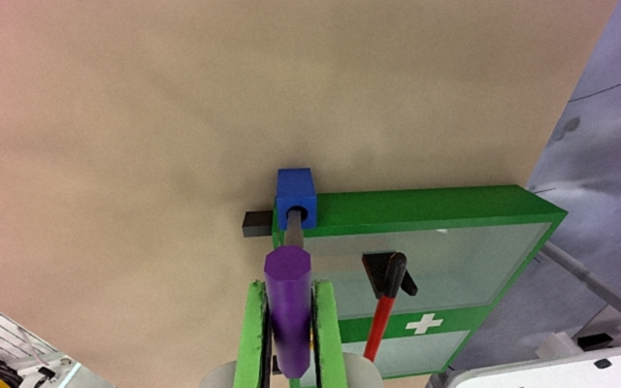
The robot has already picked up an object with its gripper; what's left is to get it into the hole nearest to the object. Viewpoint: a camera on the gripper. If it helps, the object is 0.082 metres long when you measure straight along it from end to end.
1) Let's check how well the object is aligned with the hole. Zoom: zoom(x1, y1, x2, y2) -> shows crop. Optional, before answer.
zoom(250, 170, 350, 270)
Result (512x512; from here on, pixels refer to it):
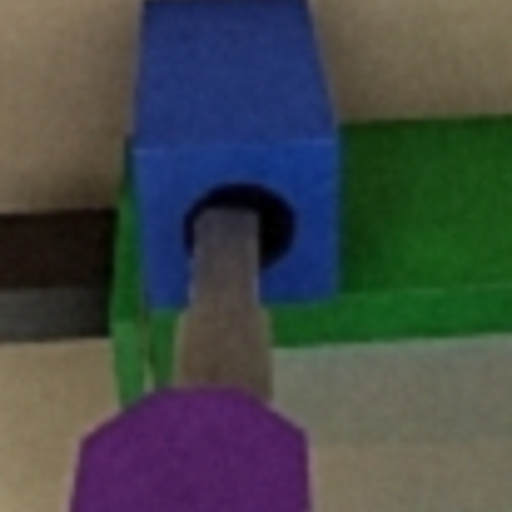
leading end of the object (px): x=227, y=224
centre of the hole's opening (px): x=239, y=230
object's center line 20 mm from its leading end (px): x=225, y=320
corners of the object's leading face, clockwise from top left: x=201, y=203, x=252, y=202, x=253, y=244, x=203, y=245
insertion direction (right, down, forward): [-0.10, -0.52, 0.85]
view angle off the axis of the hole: 37°
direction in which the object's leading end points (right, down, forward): [-0.05, -0.51, 0.86]
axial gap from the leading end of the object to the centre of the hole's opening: 2.4 mm
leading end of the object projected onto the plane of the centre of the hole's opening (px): x=227, y=213

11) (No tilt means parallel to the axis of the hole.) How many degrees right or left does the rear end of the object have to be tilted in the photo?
3° right.

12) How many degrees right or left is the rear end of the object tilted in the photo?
3° left.

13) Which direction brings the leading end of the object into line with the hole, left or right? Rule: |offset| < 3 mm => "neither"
neither

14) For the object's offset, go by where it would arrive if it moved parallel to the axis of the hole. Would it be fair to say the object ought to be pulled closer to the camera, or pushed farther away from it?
pushed

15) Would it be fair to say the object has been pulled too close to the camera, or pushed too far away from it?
pulled
